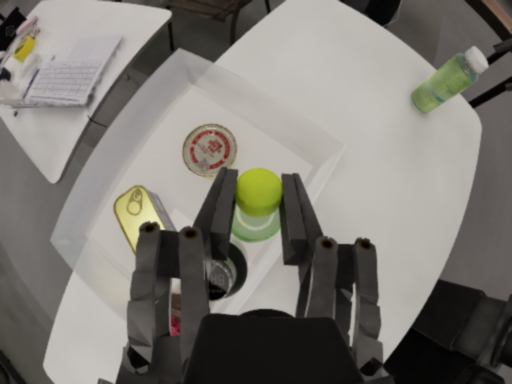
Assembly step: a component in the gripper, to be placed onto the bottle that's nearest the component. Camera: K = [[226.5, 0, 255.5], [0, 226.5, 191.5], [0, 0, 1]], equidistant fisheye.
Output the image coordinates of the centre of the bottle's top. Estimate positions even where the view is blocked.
(255, 210)

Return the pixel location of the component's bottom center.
(258, 196)

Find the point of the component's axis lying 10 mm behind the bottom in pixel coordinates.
(259, 189)

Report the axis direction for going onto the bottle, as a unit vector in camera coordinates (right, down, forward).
[-0.02, 0.12, 0.99]

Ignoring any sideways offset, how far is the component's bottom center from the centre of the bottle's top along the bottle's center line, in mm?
Can't tell exactly from nearly end-on: probably 4 to 22 mm. A side view would help.

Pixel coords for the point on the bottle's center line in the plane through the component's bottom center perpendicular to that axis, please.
(256, 209)

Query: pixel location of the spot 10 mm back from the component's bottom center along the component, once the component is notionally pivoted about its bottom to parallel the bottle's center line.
(258, 195)

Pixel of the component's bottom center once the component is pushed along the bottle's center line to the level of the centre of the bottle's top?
(257, 199)

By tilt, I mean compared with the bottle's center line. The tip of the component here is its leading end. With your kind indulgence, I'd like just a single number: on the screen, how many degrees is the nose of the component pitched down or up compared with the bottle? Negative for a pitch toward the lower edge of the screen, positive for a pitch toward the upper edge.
-23.2°

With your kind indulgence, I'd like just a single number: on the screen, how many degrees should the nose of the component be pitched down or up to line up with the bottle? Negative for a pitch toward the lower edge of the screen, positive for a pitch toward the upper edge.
+23.2°

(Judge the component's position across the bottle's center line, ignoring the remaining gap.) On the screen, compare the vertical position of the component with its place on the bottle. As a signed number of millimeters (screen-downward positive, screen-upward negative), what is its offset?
-8.2 mm

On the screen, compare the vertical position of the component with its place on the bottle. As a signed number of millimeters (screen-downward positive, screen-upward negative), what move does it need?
+8.2 mm
